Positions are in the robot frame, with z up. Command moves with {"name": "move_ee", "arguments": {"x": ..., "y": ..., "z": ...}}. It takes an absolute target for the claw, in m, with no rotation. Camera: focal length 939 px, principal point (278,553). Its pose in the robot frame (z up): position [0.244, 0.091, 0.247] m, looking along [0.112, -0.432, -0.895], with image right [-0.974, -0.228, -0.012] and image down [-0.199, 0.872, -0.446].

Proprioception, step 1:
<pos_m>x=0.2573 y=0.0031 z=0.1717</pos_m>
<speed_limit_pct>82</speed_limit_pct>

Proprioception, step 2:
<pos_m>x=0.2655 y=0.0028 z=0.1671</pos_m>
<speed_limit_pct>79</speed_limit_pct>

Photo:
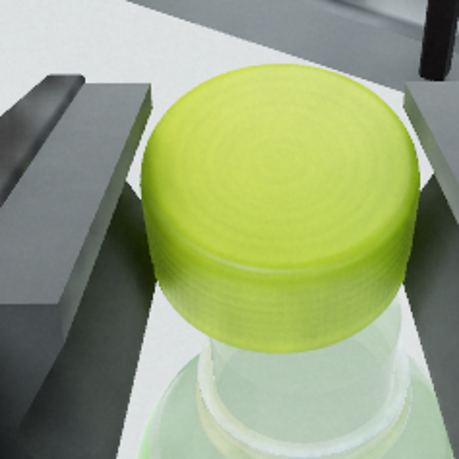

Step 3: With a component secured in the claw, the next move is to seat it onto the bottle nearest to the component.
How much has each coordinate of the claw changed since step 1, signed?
x=0.0082 y=-0.0003 z=-0.0046
